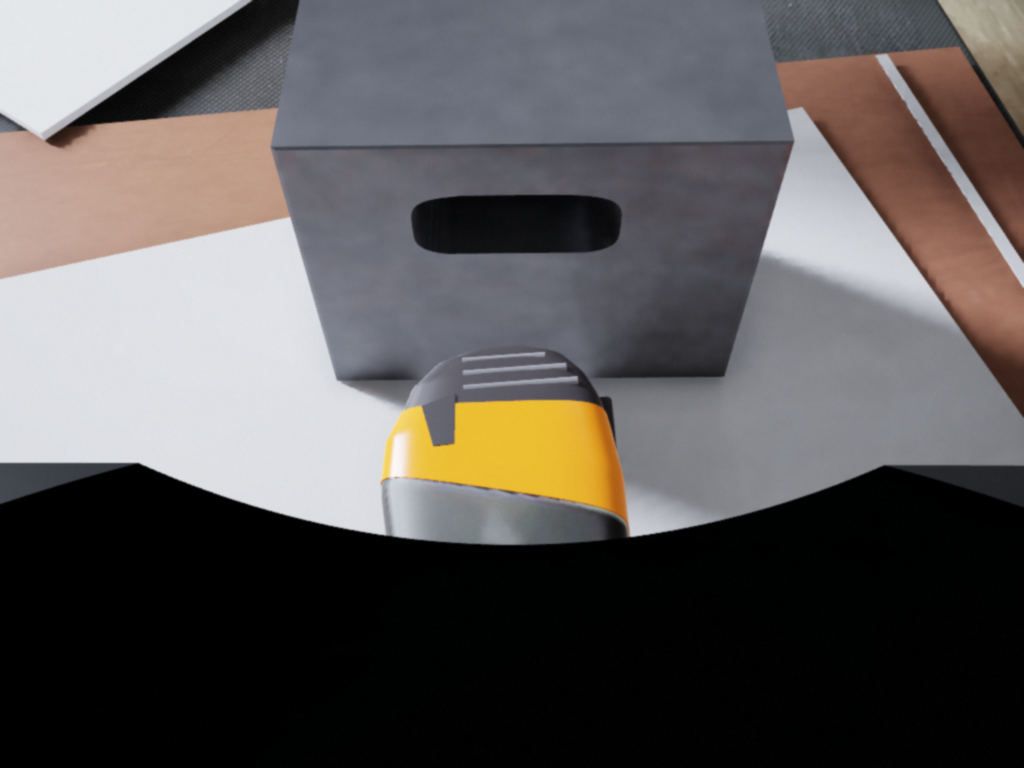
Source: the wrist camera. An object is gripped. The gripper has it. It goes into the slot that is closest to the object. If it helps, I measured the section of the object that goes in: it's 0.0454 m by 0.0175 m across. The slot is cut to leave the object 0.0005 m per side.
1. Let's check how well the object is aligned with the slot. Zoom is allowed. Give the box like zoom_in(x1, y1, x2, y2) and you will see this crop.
zoom_in(230, 50, 800, 620)
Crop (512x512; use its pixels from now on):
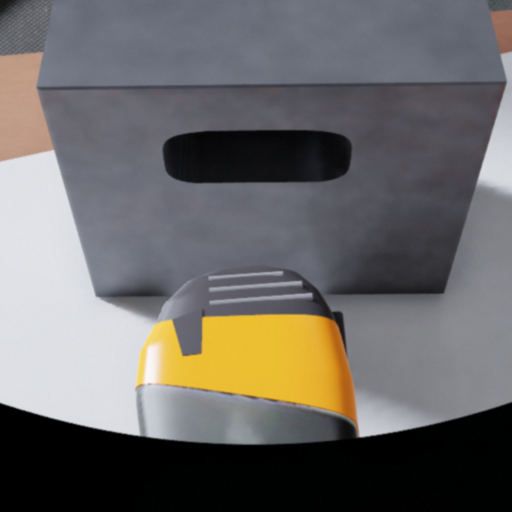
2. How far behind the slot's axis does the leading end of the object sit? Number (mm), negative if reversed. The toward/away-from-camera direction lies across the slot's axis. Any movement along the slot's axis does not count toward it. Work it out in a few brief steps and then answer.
Leading end at (244, 282), slot at (257, 157)
Gap along the axis ≈ 35.1 mm
Pushed straight in, it lands at (244, 168)
Its miss has a component of 10.8 px away from the viewer
Scale that way ≈ 2.8 px/mm
Offset = 10.8 / 2.8 = 3.9 mm
So: +3.9
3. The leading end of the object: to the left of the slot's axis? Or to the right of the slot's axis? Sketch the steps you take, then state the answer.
Leading end at (244, 282), slot at (257, 157)
Gap along the axis ≈ 35.1 mm
Pushed straight in, it lands at (244, 168)
Its miss has a component of 12.6 px to the left
Scale that way ≈ 4.02 px/mm
Offset = 12.6 / 4.02 = 3.1 mm
So: left
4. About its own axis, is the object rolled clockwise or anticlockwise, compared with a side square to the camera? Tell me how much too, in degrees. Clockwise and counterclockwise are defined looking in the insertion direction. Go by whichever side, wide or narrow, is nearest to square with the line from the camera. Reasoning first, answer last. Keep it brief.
Across its leading end, its midline runs from (193, 287) to (296, 277)
Square to the camera, that would run from (192, 283) to (296, 281)
So it's rolled about 9° anticlockwise
So: 9° anticlockwise
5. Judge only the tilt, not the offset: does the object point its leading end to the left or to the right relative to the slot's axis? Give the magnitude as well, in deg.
1° left
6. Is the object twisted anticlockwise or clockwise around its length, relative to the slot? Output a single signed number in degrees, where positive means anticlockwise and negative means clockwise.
+8
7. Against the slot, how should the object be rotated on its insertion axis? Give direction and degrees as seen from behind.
Clockwise 8°
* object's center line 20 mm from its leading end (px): (245, 357)
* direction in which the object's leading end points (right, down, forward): [-0.02, -0.81, 0.58]
